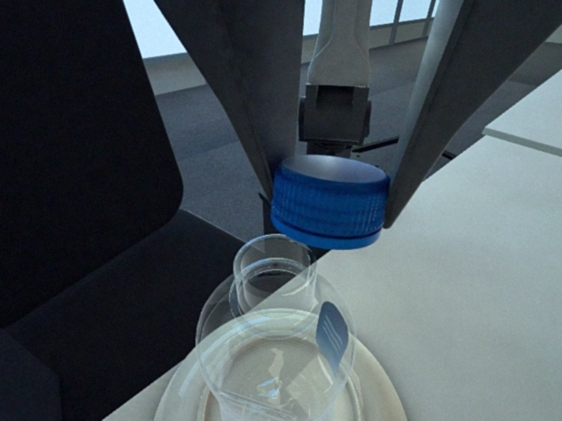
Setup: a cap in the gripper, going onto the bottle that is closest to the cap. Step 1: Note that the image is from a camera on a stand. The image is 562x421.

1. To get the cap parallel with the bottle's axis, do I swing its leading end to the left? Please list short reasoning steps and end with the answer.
Leading end at [324, 221]
10 mm back along its center line: [329, 189]
If it were straight, that would be at [328, 194]
The difference has a component of 2.3 px to the right
At about 3.63 px/mm, that's 2.3 / 3.63 = 0.6 mm
Its top leans asin(0.6 / 10) = 3° that way, so its leading end points to the left
Final answer: No
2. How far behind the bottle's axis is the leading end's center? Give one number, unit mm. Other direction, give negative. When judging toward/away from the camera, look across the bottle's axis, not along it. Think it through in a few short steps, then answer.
Leading end at [324, 221], bottle at [275, 262]
Gap along the axis ≈ 14.4 mm
Pushed straight on, it lands at [320, 254]
Its miss has a component of 11.2 px away from the viewer
Scale that way ≈ 2.34 px/mm
Offset = 11.2 / 2.34 = 4.8 mm
Final answer: 4.8
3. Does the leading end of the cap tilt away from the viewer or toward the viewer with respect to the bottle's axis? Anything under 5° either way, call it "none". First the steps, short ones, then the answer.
If it were straight, the cap would be seen about 49° from end-on
It's seen about 65° from end-on
Its top leans 65 - 49 = 16° away from the viewer, so its leading end points toward the viewer
Final answer: Toward
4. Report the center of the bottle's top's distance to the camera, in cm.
9.2 cm
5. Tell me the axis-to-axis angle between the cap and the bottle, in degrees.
16
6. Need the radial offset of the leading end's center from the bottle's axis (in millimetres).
15.0
